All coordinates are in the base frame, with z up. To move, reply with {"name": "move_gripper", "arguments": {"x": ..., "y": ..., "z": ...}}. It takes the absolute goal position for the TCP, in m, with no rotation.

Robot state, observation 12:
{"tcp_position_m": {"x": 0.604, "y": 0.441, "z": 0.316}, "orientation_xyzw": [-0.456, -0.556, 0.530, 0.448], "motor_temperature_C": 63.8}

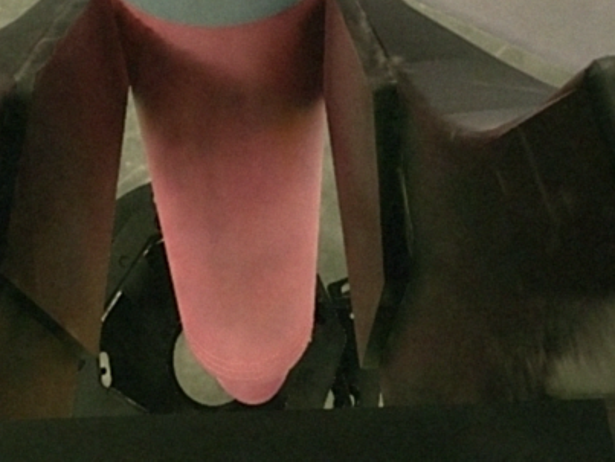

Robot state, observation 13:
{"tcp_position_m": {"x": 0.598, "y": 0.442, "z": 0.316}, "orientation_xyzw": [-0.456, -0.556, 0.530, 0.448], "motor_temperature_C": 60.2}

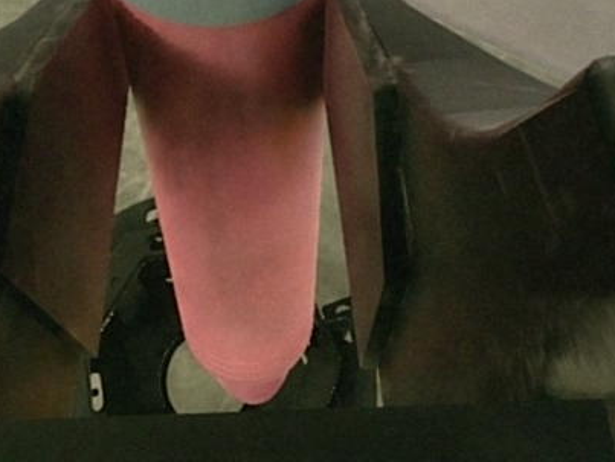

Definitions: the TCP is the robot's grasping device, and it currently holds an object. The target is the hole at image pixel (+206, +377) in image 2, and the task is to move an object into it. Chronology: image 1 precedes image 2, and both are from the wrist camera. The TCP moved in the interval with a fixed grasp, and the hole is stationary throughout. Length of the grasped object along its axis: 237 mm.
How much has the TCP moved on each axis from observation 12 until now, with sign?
{"x": -0.006, "y": 0.001, "z": 0.000}
